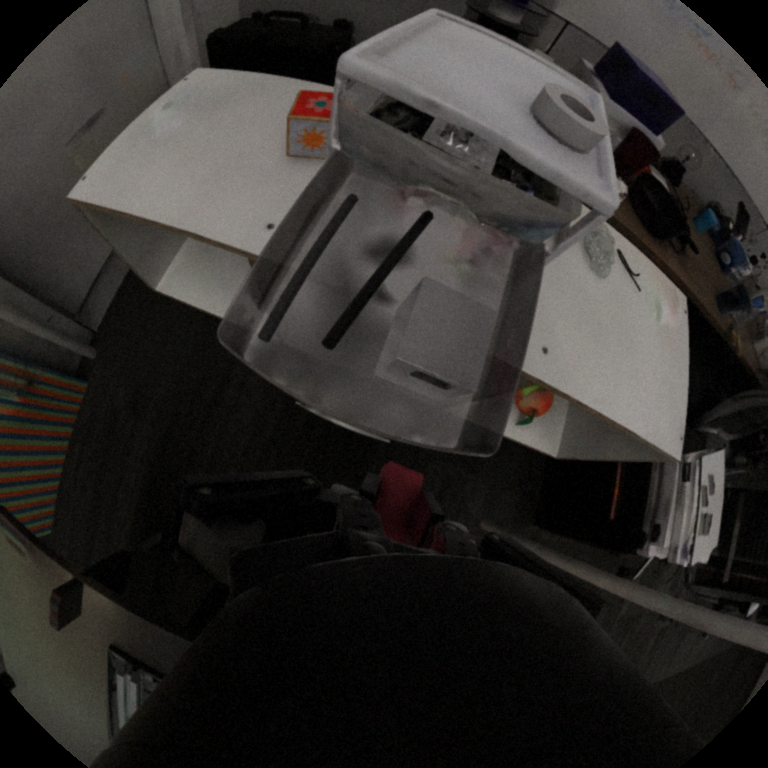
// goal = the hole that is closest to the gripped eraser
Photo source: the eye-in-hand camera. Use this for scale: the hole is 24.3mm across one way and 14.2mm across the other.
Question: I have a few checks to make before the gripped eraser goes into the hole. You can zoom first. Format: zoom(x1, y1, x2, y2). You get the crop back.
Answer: zoom(300, 330, 530, 560)
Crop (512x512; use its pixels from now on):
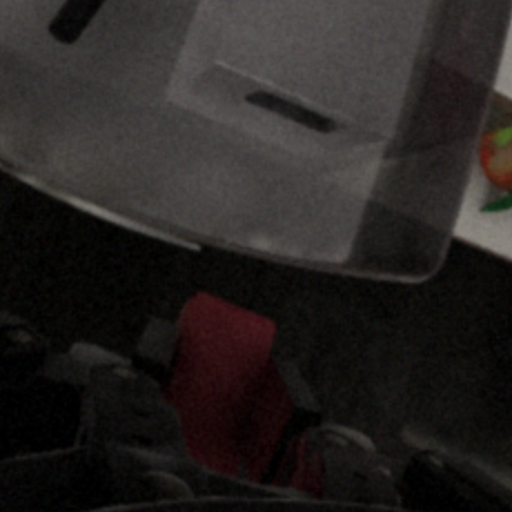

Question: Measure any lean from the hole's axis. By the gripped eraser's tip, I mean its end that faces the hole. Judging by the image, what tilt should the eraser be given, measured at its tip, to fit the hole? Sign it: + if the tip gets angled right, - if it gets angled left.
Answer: 3°

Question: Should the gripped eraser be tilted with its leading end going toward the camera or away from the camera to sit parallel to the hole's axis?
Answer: toward

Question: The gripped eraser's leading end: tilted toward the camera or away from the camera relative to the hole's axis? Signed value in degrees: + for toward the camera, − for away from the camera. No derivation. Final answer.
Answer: -26

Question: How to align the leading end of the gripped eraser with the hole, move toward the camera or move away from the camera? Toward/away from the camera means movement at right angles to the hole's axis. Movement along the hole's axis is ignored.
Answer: toward

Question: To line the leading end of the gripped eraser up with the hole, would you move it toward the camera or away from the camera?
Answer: toward

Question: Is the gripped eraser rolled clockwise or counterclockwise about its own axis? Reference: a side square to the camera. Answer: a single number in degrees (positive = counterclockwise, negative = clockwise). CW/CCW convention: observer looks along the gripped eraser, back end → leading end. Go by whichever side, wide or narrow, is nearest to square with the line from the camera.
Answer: -17

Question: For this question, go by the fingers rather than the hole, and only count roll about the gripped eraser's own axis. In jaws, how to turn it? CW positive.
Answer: -10°
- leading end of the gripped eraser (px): [230, 311]
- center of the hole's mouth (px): [295, 113]
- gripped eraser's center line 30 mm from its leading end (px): [197, 424]
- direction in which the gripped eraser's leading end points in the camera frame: [0.28, -0.74, 0.62]
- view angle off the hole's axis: 75°
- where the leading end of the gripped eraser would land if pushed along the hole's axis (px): [293, 121]
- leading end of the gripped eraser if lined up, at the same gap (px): [229, 311]
